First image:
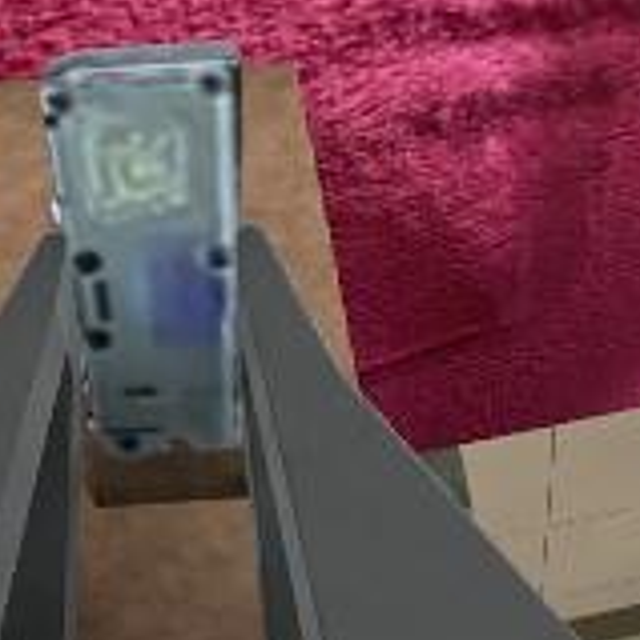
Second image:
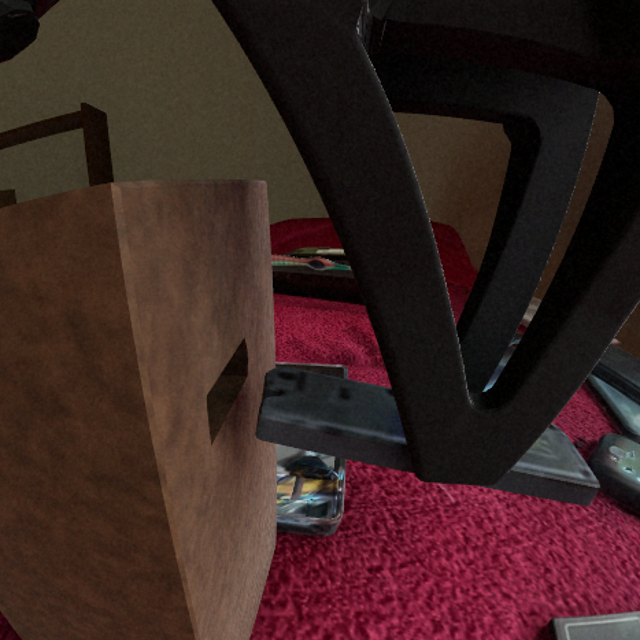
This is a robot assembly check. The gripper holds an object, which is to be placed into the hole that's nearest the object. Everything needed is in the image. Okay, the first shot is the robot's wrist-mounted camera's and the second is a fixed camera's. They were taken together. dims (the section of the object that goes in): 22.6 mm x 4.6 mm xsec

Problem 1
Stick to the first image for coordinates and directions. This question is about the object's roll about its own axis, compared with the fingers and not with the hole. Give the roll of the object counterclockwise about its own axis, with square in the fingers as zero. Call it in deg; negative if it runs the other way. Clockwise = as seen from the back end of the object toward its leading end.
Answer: 0
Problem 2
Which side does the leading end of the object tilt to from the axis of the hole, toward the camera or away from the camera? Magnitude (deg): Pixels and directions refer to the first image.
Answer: Toward, 9°
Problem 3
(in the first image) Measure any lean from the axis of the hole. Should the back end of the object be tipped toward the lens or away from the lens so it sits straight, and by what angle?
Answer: Toward the lens, 9°
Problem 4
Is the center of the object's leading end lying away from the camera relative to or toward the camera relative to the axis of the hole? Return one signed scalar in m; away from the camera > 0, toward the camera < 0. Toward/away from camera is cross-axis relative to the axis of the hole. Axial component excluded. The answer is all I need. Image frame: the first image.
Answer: 0.0024
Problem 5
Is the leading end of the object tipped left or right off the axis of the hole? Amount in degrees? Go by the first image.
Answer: 0°
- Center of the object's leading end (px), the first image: x=168, y=447
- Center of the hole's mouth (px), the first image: x=173, y=477
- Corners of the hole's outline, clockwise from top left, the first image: x=83, y=457, x=259, y=445, x=265, y=496, x=84, y=508
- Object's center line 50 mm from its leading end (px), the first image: x=144, y=174
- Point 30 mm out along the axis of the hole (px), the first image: x=163, y=364
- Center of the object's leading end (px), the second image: x=258, y=395
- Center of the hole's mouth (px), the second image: x=231, y=383
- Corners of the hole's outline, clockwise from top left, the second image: x=246, y=334, x=248, y=373, x=211, y=446, x=205, y=396
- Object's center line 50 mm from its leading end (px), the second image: x=513, y=447
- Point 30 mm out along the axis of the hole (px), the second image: x=401, y=393
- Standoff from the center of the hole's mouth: 0.0049 m
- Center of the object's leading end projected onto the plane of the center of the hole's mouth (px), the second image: x=232, y=394
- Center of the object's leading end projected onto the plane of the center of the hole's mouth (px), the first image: x=169, y=463
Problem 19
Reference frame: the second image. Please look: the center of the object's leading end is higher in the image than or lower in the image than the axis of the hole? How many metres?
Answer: Lower, 0.0019 m
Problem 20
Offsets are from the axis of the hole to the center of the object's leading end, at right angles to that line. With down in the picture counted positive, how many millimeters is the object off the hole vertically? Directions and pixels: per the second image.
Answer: 1.9 mm
